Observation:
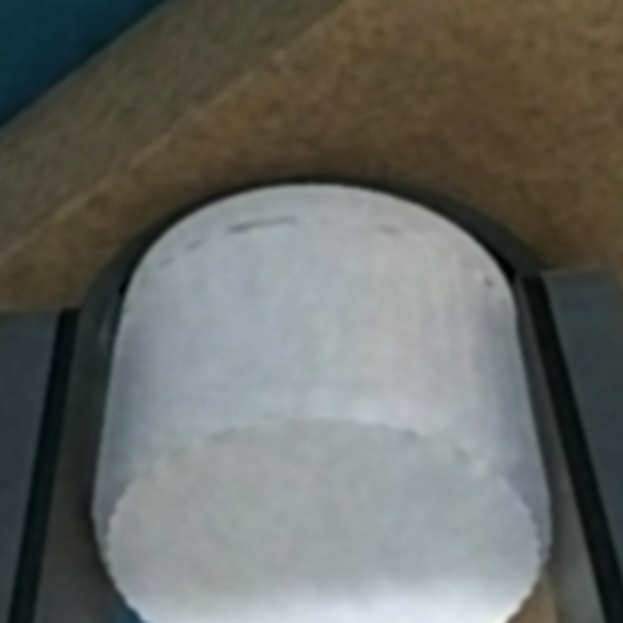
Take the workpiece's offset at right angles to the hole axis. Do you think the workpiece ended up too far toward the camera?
Yes
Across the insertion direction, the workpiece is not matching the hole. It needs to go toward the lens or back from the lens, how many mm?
Back from the lens, 5.0 mm.
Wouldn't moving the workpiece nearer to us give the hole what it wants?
No
